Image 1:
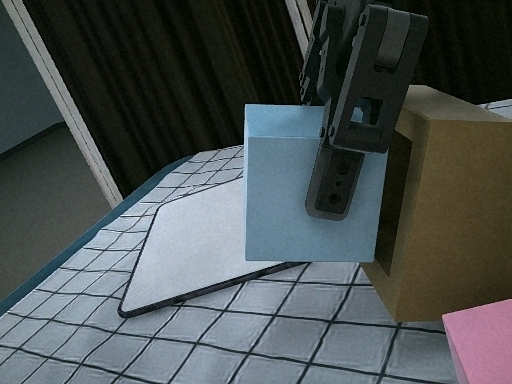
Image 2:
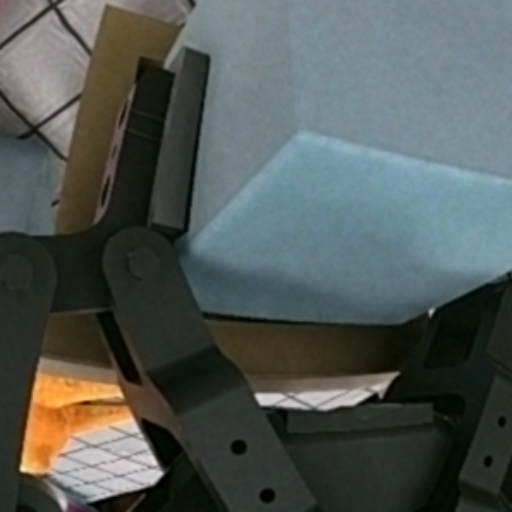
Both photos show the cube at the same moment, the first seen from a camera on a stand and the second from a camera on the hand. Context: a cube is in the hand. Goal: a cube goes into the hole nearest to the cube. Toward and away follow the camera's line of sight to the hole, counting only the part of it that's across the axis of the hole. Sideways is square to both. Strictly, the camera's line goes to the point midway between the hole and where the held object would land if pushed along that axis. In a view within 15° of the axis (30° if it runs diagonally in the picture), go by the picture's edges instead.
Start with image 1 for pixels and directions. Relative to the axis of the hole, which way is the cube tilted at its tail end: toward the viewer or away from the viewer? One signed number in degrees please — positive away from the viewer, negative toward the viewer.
4
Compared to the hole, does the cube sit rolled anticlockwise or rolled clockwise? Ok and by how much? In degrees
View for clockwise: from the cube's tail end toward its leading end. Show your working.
Across its leading end, its midline runs from (359, 233) to (373, 120)
Matched to the hole, that would run from (360, 234) to (373, 120)
So it's rolled about 2° clockwise
Answer: Clockwise, 2 degrees
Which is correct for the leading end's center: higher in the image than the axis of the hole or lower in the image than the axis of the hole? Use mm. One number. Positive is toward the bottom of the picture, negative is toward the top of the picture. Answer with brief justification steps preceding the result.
Leading end at (366, 179), hole at (376, 187)
Gap along the axis ≈ 5.5 mm
Pushed straight in, it lands at (375, 180)
Its miss has a component of 7.7 px toward the top of the picture
Scale that way ≈ 1.71 px/mm
Offset = 7.7 / 1.71 = 4.5 mm
Answer: -4.5
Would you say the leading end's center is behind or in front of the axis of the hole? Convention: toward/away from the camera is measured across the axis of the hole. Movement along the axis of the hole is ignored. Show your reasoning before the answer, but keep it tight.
Image 1: leading end at (366, 179), hole at (376, 187)
Image 2: leading end at (274, 196), hole at (256, 191)
Let g be the gap along the axis, d the offset away from image 1's camera, and s the offset downward in image 1
s ≈ -4.5 mm
In image 1 it looks 5.6 mm out along the axis: 0.94 g + 0.34 d = 5.6
In image 2 it looks 4.6 mm across the axis (right is positive): 0.54 d - 0.84 s = 4.6
Solving: g = 5.4 mm, d = 1.5 mm
Answer: Behind
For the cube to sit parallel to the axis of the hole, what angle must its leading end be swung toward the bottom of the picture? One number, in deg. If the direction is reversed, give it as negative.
0
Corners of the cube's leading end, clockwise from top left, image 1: (359, 105), (392, 138), (374, 263), (347, 209)
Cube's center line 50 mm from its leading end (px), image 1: (281, 178)
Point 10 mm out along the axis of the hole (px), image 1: (359, 187)
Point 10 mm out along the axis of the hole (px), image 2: (270, 175)
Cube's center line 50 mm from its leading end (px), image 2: (384, 87)
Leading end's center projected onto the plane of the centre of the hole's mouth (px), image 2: (266, 204)
